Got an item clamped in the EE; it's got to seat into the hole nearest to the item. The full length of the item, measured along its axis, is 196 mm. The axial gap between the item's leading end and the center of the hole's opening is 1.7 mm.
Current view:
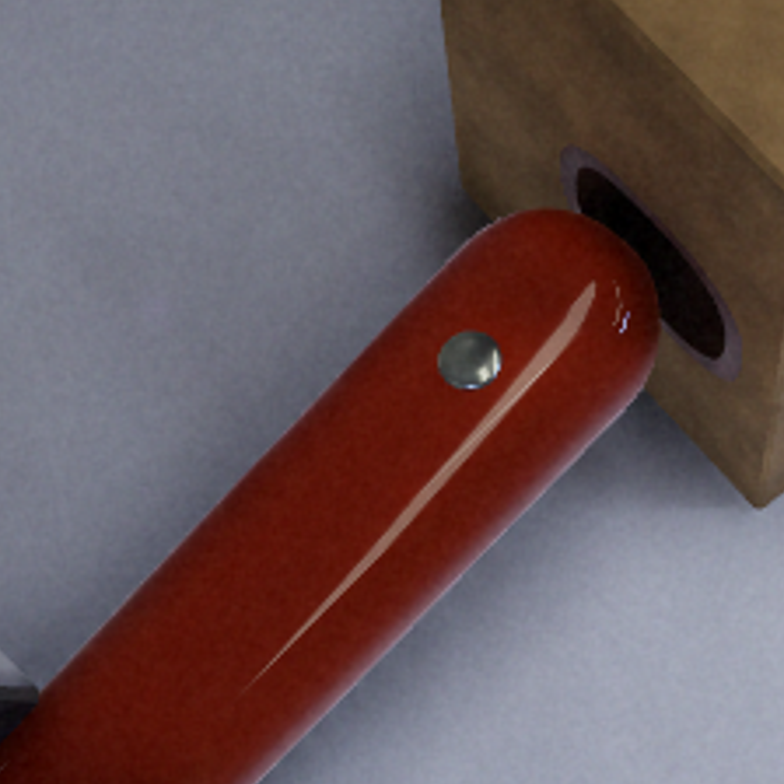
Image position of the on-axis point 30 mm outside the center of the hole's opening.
[349, 479]

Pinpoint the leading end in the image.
[622, 245]

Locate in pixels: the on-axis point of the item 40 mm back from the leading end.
[269, 613]

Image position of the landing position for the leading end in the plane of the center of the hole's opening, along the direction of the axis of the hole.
[638, 234]

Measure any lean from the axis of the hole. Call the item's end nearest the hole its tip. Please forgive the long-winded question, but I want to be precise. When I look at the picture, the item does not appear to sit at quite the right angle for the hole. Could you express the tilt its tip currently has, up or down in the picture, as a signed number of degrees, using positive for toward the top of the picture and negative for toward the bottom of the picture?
+10.2°

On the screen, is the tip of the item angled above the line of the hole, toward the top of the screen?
Yes

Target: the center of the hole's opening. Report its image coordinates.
[649, 263]

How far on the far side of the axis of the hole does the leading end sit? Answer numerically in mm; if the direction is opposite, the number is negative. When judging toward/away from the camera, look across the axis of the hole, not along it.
-2.1

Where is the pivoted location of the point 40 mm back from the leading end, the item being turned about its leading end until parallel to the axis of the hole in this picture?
[207, 541]
